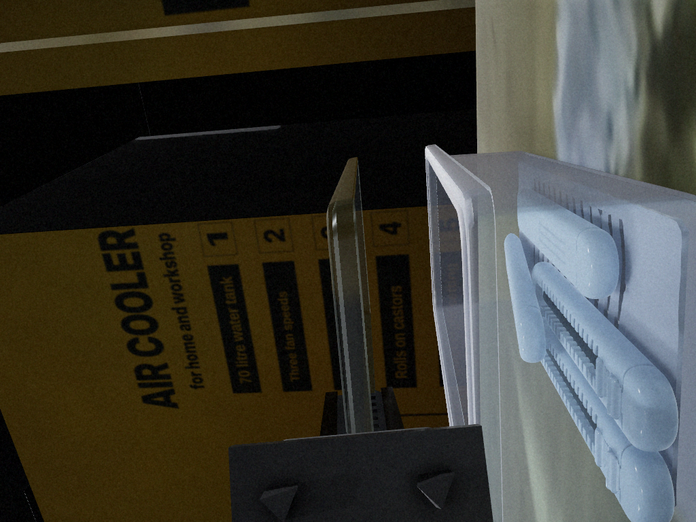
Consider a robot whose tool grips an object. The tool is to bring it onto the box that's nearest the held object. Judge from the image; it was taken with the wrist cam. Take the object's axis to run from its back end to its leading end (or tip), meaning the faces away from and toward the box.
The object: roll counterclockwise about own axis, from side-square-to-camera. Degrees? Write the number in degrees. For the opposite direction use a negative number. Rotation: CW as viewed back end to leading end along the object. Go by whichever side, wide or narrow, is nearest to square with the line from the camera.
-15
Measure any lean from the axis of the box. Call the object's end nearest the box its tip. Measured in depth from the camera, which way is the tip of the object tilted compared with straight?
Away from the camera
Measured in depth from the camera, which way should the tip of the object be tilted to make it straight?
Toward the camera
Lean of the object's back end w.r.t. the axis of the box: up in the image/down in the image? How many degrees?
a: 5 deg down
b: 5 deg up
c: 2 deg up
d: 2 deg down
d
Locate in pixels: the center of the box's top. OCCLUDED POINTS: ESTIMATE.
(439, 283)
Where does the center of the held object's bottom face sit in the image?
(366, 285)
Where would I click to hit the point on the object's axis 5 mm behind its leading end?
(356, 286)
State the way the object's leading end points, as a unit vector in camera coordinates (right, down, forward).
[1.00, -0.08, -0.04]
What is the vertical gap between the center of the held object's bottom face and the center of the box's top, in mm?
35.7
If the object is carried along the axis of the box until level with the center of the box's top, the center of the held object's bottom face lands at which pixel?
(439, 281)
